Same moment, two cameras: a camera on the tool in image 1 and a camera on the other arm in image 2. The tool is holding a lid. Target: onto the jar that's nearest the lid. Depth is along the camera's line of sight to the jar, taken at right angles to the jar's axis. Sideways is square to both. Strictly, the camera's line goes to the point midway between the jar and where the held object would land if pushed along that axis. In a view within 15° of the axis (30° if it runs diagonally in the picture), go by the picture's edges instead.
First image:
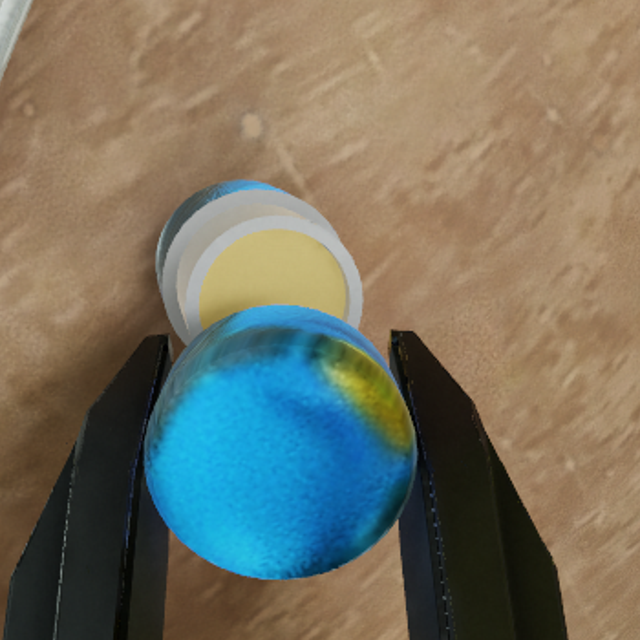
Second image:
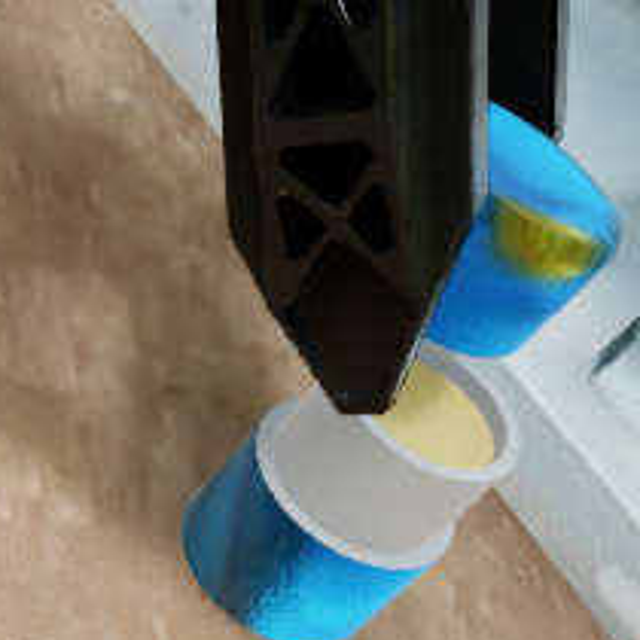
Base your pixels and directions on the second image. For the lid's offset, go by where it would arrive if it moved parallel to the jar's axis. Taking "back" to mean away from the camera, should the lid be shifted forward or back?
forward
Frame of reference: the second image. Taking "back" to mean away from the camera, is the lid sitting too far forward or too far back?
too far back
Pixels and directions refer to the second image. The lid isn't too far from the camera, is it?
Yes, it is.
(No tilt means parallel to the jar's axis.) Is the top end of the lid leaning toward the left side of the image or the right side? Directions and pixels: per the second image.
Right side
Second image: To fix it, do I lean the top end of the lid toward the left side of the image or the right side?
Left side
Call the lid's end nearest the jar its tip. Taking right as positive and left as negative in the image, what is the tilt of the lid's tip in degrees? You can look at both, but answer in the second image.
-2°
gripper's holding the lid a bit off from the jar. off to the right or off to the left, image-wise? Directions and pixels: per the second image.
to the left
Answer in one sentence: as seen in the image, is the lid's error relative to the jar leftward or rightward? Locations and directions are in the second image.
Its error is leftward.
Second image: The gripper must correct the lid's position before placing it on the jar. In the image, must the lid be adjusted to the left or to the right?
To the right
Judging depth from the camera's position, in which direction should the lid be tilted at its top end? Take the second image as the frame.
Toward the camera's position
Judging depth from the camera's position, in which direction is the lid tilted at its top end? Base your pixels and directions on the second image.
Away from the camera's position
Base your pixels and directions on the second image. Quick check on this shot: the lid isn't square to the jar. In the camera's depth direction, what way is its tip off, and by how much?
Toward the camera, 11°
